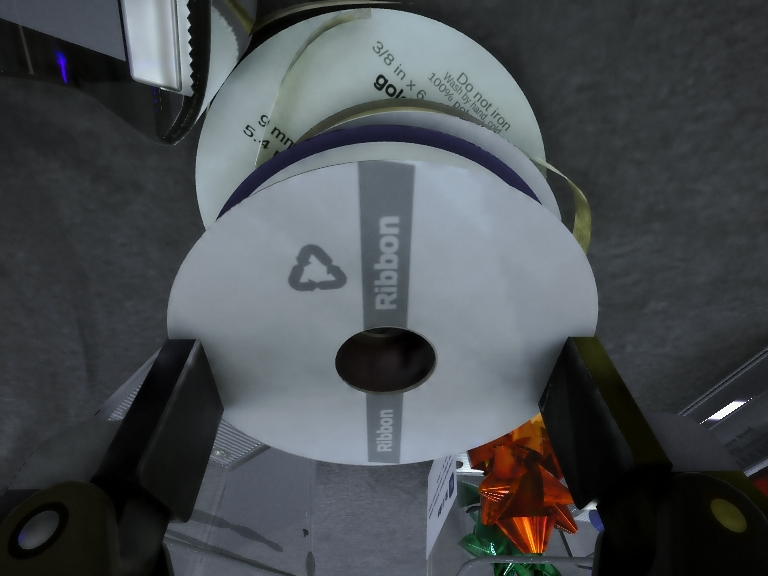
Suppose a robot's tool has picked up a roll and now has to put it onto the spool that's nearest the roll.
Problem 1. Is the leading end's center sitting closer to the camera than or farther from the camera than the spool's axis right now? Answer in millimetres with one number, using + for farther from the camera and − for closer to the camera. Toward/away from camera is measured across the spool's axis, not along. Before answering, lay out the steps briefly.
Leading end at (383, 303), spool at (402, 281)
Gap along the axis ≈ 8.9 mm
Pushed straight on, it lands at (383, 282)
Its miss has a component of 0.2 px farther from the camera
Scale that way ≈ 3.05 px/mm
Offset = 0.2 / 3.05 = 0.1 mm
So: 0.1
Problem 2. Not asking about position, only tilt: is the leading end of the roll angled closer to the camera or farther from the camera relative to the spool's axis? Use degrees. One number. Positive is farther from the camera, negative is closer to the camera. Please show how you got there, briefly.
Leading end at (383, 303)
10 mm back along its center line: (384, 331)
If it were straight, that would be at (383, 331)
The difference has a component of 0.4 px farther from the camera
At about 3.25 px/mm, that's 0.4 / 3.25 = 0.1 mm
Its rear end leans asin(0.1 / 10) = 1° that way, so its leading end points closer to the camera
So: -1
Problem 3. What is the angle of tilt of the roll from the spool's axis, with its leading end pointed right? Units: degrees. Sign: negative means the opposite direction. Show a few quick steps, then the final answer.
Leading end at (383, 303)
10 mm back along its center line: (384, 331)
If it were straight, that would be at (383, 331)
The difference has a component of 1.1 px right
At about 4.45 px/mm, that's 1.1 / 4.45 = 0.2 mm
Its rear end leans asin(0.2 / 10) = 1° that way, so its leading end points left
So: -1
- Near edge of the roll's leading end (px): (369, 124)
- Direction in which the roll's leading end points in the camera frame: [-0.04, -0.61, 0.79]
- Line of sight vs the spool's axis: 36°
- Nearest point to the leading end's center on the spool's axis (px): (404, 302)
